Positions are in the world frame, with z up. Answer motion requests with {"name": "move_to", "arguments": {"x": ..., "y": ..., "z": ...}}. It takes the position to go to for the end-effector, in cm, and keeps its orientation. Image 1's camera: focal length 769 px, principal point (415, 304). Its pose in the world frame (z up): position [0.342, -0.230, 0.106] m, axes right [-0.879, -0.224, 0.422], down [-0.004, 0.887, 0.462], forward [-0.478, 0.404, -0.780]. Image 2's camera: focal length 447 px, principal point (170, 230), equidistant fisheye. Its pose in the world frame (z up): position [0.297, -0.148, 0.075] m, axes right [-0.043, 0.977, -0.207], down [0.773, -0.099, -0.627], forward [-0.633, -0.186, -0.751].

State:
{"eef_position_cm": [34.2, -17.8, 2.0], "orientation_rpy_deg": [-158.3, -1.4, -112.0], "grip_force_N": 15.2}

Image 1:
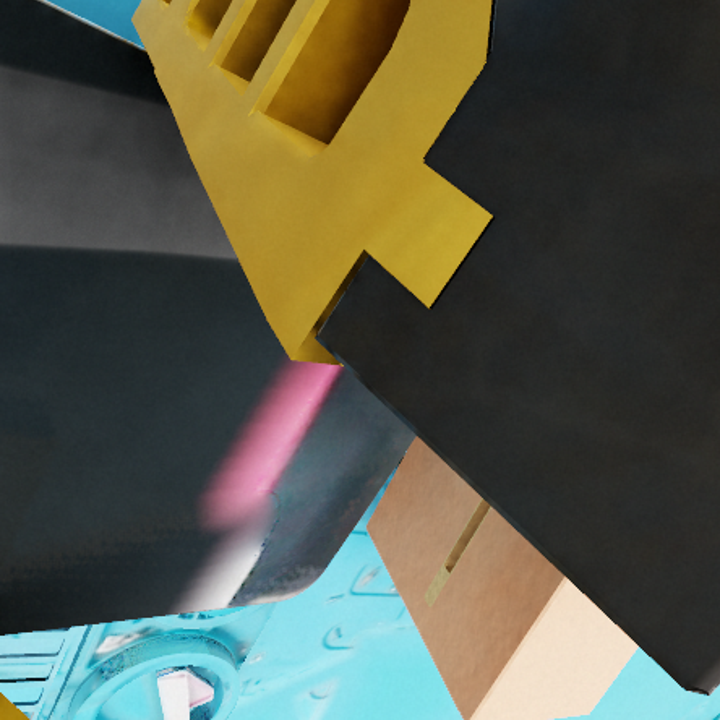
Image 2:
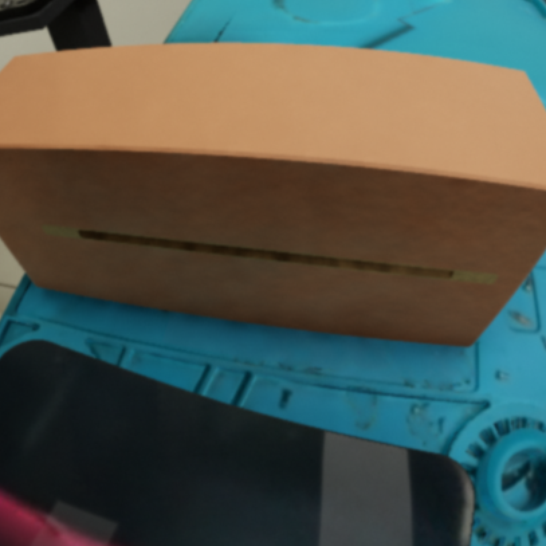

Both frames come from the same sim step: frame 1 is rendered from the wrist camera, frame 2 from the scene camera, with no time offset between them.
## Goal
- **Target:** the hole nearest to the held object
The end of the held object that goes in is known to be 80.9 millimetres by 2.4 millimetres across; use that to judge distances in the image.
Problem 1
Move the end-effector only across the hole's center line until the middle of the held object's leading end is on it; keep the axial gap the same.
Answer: {"name": "move_to", "arguments": {"x": 34.2, "y": -18.0, "z": 1.3}}
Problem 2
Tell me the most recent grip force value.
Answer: 15.2 N
